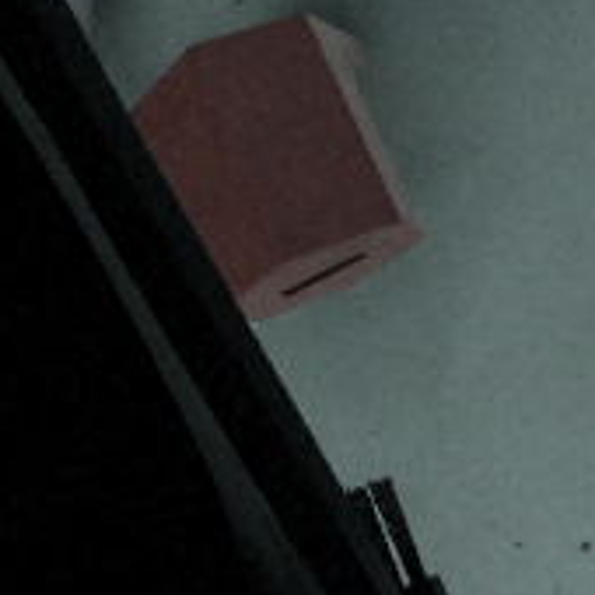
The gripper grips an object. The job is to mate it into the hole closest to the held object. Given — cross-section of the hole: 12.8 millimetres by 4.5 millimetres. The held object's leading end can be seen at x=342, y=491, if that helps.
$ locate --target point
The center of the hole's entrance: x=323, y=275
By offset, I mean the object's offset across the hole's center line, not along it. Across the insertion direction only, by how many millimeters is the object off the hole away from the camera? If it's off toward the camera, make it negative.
-22 mm
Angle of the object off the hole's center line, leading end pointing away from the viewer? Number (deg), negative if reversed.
4.7
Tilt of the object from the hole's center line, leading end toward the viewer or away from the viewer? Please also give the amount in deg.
4.7 degrees away
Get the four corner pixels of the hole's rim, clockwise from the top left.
x=277, y=294, x=360, y=252, x=369, y=256, x=288, y=297
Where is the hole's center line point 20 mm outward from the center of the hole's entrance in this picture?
x=382, y=408
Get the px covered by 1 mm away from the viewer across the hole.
1.6
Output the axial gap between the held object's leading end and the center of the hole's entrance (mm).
28
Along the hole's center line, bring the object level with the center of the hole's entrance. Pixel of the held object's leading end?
x=243, y=265
